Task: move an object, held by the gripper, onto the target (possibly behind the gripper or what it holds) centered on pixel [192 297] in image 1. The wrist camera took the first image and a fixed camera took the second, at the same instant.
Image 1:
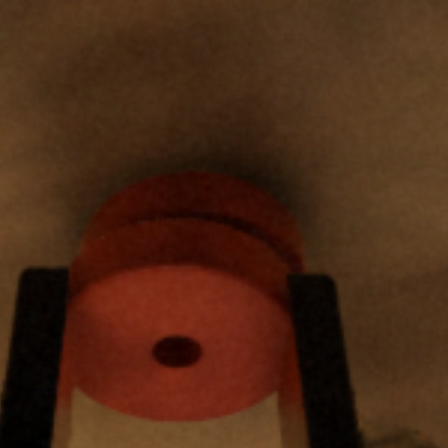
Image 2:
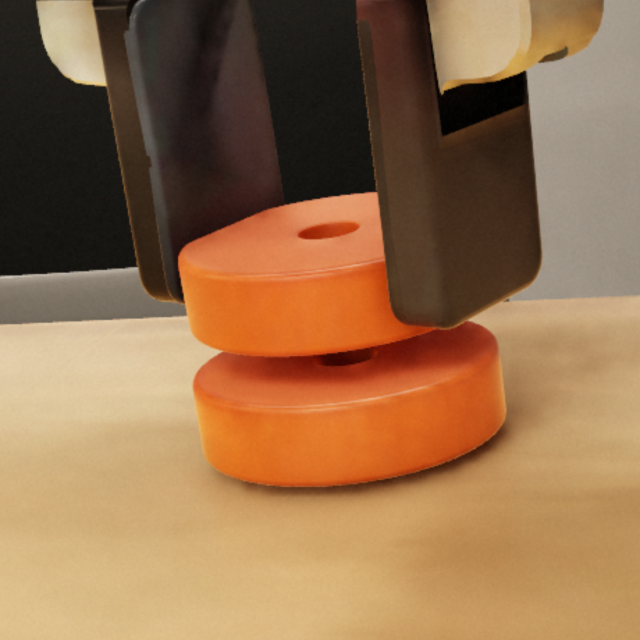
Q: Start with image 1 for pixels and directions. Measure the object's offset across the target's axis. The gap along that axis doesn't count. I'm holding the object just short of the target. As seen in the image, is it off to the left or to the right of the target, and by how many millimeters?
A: To the left, 2.2 mm
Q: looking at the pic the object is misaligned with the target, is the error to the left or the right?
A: to the left
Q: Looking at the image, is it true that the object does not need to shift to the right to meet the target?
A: No
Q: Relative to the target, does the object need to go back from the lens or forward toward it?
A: Back from the lens, 3.7 mm.
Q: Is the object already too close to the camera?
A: Yes
